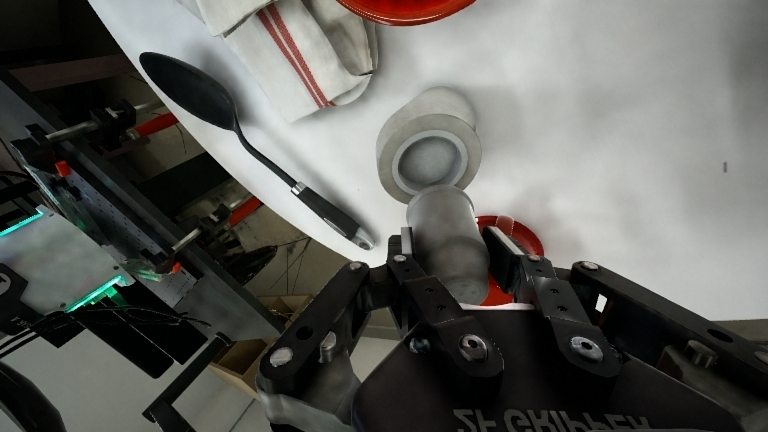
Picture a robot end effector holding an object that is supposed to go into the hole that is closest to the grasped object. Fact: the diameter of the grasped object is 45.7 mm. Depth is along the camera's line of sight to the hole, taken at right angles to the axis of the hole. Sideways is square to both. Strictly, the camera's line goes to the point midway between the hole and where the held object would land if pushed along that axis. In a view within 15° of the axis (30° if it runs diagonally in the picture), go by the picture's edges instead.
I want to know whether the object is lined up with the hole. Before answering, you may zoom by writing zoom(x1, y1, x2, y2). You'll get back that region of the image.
zoom(340, 90, 600, 350)
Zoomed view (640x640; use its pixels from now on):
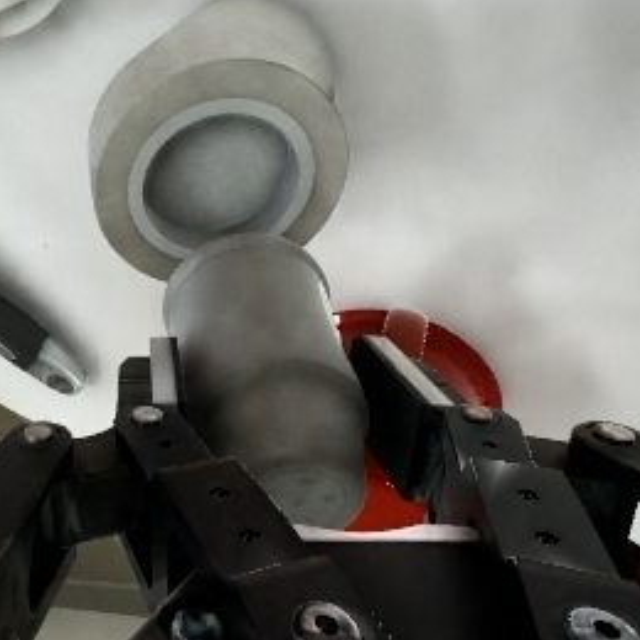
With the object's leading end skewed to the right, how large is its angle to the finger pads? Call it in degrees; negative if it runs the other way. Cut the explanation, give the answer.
1
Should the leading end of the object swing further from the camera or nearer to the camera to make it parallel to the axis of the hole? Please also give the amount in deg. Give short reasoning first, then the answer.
If it were straight, the object would be seen about 43° from end-on
It's seen about 34° from end-on
Its tail end leans 43 - 34 = 9° nearer to the camera, so its leading end points further from the camera
Answer: 9 deg nearer
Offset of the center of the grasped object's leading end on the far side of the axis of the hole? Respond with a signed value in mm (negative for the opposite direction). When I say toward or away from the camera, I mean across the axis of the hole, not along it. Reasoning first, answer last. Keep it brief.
Leading end at (244,303), hole at (220,187)
Gap along the axis ≈ 29.8 mm
Pushed straight in, it lands at (221,242)
Its miss has a component of 50.8 px further from the camera
Scale that way ≈ 2.69 px/mm
Offset = 50.8 / 2.69 = 18.9 mm
Answer: 18.9
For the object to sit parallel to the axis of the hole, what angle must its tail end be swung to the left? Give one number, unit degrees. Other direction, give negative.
-3
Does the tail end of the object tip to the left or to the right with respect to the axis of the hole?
left
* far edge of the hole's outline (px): (242,245)
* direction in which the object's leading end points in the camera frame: [0.04, -0.55, 0.83]
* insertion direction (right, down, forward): [-0.08, -0.65, 0.76]
